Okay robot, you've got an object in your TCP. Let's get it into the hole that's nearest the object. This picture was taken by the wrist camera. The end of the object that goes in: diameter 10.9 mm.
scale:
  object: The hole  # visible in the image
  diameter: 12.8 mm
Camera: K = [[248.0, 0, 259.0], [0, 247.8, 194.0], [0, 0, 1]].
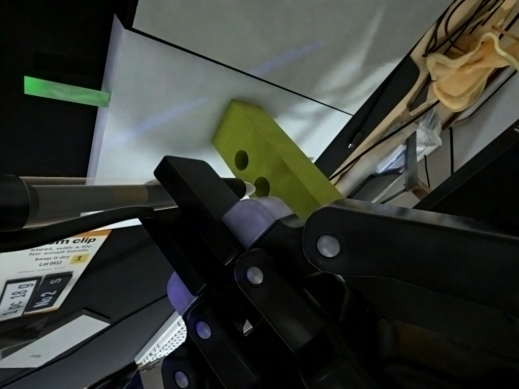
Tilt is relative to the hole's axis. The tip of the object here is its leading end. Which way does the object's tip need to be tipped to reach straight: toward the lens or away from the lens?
Toward the lens, by 19°.
